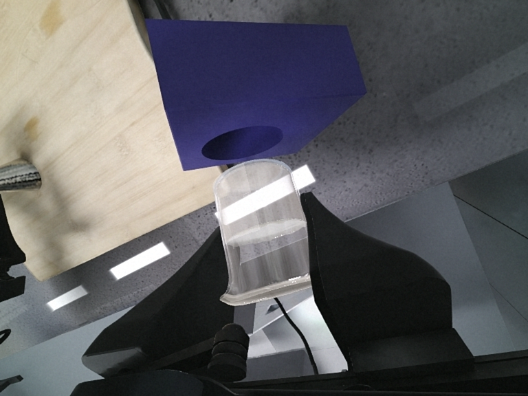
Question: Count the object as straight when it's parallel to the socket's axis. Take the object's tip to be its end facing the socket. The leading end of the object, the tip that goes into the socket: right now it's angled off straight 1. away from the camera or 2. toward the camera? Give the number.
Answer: 1
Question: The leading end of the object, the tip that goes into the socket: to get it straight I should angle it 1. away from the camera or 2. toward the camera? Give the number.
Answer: 2
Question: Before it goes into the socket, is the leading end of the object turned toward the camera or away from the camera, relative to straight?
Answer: away
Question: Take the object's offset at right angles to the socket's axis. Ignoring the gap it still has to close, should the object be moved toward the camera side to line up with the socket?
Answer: Yes
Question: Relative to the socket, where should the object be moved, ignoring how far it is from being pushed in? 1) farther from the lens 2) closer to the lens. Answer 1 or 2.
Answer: 2
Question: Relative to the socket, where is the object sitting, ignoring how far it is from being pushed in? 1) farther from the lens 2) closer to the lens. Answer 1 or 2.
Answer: 1
